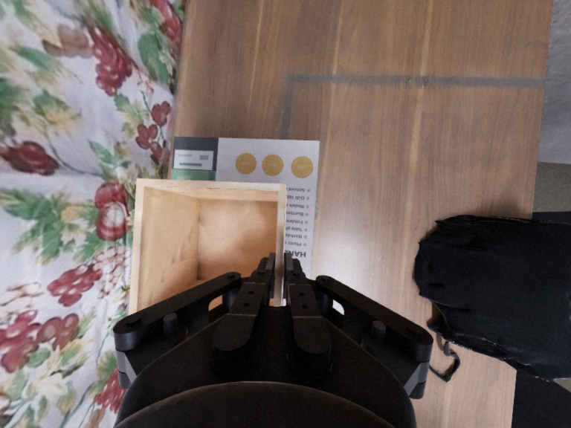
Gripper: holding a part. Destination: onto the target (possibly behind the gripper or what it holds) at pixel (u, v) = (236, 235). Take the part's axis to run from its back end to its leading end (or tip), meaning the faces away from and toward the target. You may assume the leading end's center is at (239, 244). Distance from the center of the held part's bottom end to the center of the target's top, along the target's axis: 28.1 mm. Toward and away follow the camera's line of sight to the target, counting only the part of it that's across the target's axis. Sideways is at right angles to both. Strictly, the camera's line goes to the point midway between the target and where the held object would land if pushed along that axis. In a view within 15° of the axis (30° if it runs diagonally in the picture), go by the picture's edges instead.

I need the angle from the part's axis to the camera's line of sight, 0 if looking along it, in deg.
17
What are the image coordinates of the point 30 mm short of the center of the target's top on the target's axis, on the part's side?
(228, 238)
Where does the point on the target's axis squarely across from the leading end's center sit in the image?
(228, 238)
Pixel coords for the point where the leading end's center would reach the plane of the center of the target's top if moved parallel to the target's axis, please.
(246, 240)
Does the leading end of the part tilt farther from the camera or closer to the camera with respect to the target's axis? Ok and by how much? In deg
4° farther
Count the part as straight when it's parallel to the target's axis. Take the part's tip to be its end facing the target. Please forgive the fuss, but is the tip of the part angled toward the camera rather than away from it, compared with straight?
No
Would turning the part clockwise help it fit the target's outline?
Yes.
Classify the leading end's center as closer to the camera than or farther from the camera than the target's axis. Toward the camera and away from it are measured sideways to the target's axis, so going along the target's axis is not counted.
Closer
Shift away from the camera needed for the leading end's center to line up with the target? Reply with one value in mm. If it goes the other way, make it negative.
11.2
